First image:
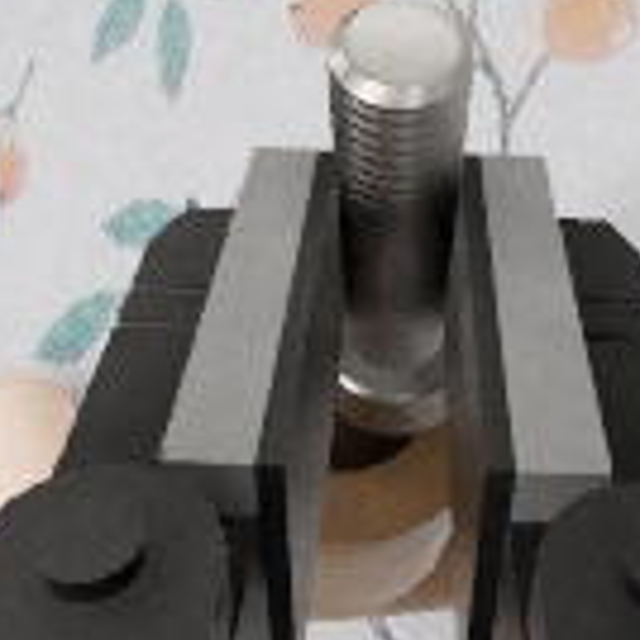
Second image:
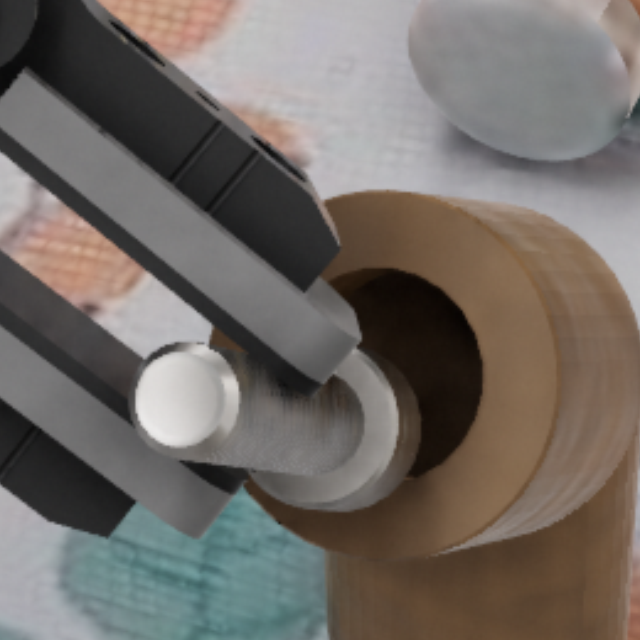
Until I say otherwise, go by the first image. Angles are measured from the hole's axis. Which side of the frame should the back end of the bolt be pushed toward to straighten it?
Right
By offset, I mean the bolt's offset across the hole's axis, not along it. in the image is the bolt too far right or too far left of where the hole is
too far right
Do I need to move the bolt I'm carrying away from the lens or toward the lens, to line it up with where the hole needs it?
I need to move it toward the lens.
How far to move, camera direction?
1.6 mm toward the camera.
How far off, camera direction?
1.6 mm too far from the camera.
